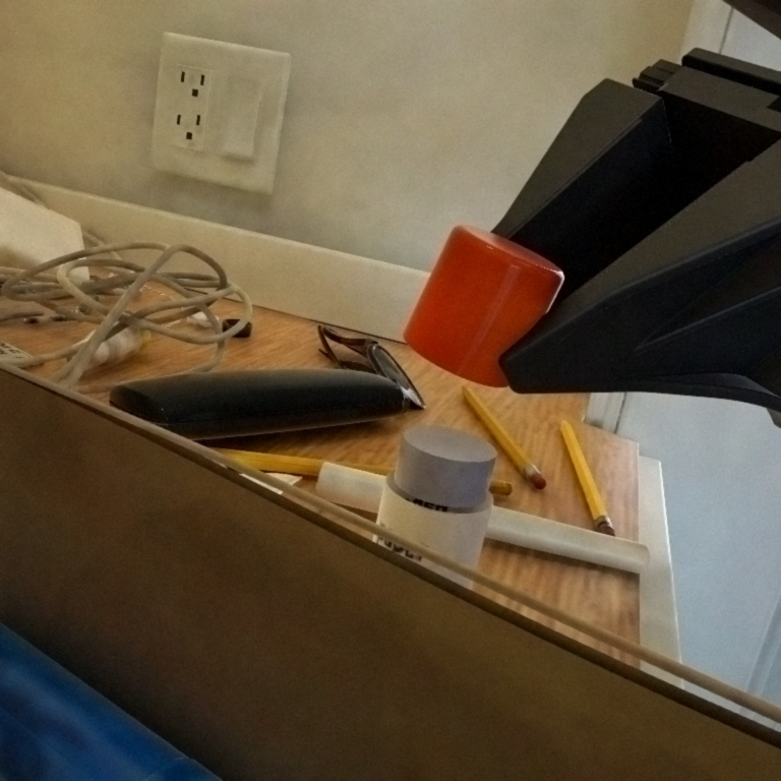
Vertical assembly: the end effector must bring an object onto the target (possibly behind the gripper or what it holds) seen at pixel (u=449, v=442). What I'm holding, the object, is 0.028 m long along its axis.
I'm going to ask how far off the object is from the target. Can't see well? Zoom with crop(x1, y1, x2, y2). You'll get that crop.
crop(250, 180, 620, 550)
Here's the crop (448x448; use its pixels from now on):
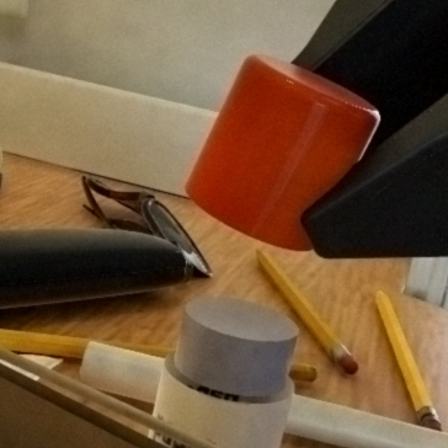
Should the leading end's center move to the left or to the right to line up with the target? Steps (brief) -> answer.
Leading end at (249, 216), target at (241, 318)
Gap along the axis ≈ 18.7 mm
Pushed straight on, it lands at (229, 309)
Its miss has a component of 13.5 px to the left
Scale that way ≈ 5.28 px/mm
Offset = 13.5 / 5.28 = 2.6 mm
Answer: Right
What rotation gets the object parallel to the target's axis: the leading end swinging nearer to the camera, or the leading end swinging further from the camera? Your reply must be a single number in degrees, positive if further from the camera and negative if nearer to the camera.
-2
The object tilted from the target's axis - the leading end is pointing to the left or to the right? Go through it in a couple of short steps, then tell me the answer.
Leading end at (249, 216)
20 mm back along its center line: (296, 119)
If it were straight, that would be at (272, 111)
The difference has a component of 24.7 px to the right
At about 5.55 px/mm, that's 24.7 / 5.55 = 4.5 mm
Its upper end leans asin(4.5 / 20) = 13° that way, so its leading end points to the left
Answer: Left
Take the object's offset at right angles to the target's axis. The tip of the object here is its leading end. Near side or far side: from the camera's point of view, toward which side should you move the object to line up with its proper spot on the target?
Near side
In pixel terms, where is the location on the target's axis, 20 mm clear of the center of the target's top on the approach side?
(264, 216)
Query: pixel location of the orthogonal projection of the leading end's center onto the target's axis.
(262, 223)
